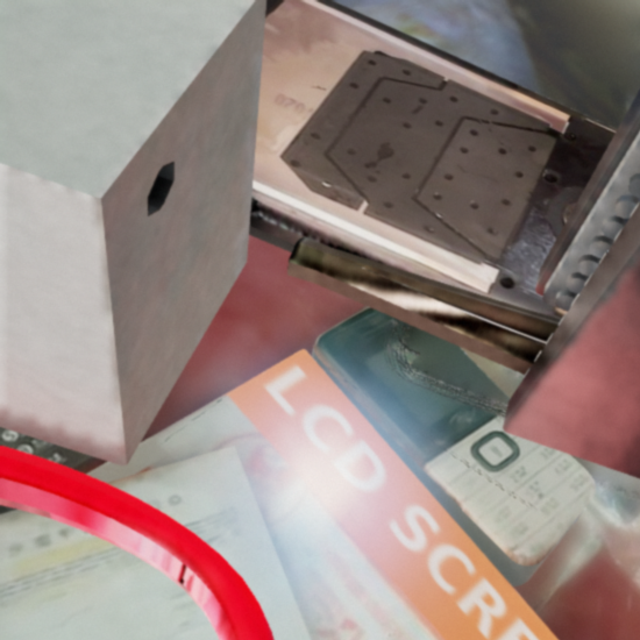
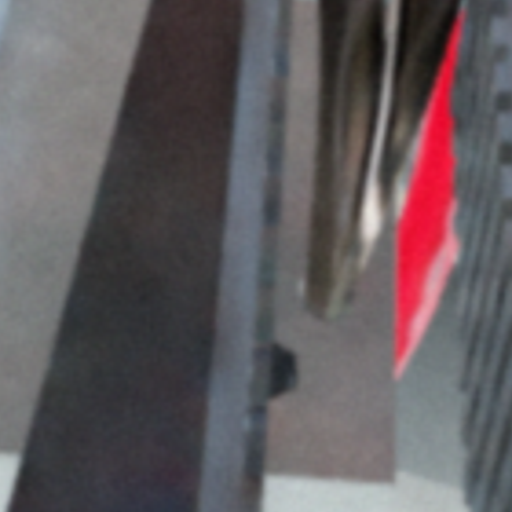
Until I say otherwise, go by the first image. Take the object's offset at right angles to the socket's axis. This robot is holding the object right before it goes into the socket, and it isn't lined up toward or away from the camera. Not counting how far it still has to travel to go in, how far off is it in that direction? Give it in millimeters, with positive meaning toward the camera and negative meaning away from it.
+4.8 mm
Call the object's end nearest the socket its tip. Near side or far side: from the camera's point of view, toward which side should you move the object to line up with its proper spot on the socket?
Far side
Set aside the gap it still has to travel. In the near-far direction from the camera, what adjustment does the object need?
Move it farther from the camera.
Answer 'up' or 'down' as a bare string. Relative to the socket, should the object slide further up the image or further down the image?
up
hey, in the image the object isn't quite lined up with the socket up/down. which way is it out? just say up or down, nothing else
down
